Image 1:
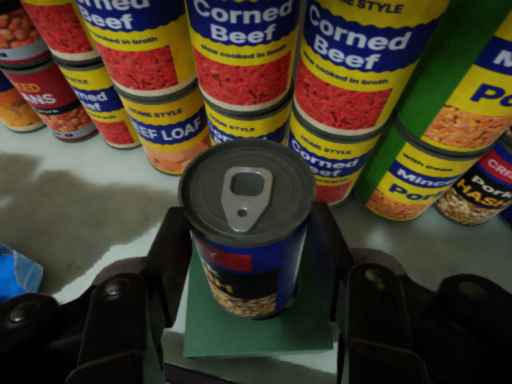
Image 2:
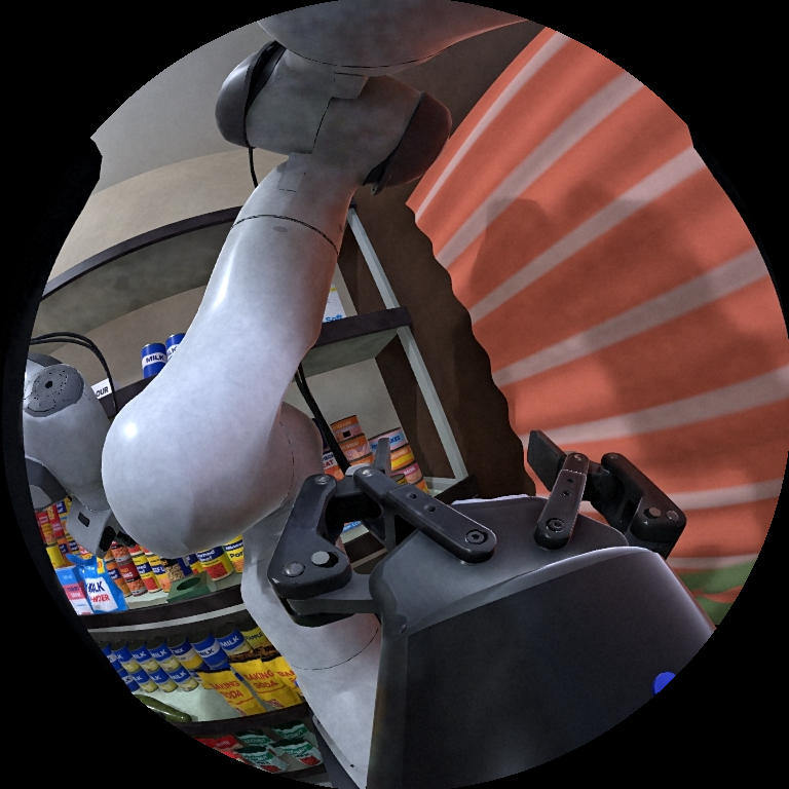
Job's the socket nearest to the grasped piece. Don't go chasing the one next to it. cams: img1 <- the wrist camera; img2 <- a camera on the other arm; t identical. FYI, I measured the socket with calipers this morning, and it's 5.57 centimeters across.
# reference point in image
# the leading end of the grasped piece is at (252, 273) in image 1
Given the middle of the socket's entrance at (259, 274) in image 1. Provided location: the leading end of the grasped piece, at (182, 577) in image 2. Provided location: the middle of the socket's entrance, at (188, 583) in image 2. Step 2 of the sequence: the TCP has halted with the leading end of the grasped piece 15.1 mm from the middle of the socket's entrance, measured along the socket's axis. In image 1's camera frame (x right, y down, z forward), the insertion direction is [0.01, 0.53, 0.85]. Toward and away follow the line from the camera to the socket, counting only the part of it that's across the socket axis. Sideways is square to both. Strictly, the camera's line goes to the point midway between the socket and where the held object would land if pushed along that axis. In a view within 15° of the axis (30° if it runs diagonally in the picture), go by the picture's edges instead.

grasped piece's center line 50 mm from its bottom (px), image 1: (249, 228)
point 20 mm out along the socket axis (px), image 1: (259, 264)
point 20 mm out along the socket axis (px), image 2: (183, 574)
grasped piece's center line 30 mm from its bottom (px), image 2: (175, 562)
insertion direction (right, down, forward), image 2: [0.37, 0.93, -0.07]
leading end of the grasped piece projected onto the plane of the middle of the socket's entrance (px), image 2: (186, 585)
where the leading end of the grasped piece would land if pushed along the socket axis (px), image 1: (252, 280)

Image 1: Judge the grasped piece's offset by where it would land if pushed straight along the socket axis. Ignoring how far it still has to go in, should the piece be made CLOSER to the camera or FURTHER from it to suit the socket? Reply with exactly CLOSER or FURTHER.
FURTHER

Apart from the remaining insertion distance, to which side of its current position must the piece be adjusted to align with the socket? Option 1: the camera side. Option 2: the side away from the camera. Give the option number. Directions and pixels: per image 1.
2

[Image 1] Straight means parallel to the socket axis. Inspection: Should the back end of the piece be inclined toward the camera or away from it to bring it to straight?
The back end should be inclined 8° toward the camera.

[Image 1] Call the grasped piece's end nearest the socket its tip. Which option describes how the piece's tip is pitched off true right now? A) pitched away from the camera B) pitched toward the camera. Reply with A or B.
B

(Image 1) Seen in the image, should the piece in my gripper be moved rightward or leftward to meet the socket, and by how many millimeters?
Rightward, 4.1 mm

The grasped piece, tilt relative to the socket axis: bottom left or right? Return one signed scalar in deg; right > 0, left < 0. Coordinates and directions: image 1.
0

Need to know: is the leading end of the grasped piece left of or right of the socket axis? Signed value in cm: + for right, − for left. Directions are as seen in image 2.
-0.49

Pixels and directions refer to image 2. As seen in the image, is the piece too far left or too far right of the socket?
Too far left
